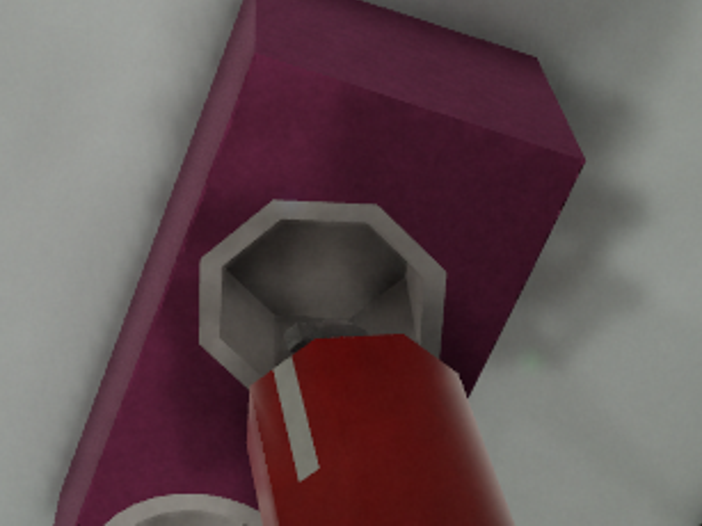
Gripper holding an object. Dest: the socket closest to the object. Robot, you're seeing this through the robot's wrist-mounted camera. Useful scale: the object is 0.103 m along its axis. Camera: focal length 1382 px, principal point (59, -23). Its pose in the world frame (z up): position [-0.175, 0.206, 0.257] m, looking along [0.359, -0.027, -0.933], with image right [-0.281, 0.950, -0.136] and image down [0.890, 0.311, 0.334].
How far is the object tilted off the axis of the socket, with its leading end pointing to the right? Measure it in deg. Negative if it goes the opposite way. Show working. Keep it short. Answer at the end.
Leading end at (330, 339)
30 mm back along its center line: (371, 484)
If it were straight, that would be at (340, 452)
The difference has a component of 29.7 px to the right
At about 6.57 px/mm, that's 29.7 / 6.57 = 4.5 mm
Its back end leans asin(4.5 / 30) = 9° that way, so its leading end points to the left
=> -9

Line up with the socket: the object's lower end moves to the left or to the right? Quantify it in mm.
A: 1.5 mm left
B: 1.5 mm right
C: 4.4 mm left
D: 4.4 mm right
A

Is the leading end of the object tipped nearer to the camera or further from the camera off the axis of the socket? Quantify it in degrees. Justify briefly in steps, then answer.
If it were straight, the object would be seen about 34° from end-on
It's seen about 48° from end-on
Its back end leans 48 - 34 = 14° further from the camera, so its leading end points nearer to the camera
=> Nearer, 14 deg

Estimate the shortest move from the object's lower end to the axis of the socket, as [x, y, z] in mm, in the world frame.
[-3.9, -3.3, 0.0]

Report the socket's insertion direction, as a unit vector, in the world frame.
[0.00, 0.00, -1.00]

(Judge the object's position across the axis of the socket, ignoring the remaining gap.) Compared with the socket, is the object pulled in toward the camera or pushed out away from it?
Pushed out

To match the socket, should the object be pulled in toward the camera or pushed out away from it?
Pulled in

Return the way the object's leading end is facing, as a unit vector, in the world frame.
[-0.15, -0.23, -0.96]

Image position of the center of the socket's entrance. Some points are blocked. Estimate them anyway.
(319, 308)

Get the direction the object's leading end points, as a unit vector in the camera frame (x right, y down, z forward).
[-0.05, -0.53, 0.85]

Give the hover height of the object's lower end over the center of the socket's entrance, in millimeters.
2.2 mm

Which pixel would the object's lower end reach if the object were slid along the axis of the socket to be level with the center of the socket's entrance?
(330, 332)
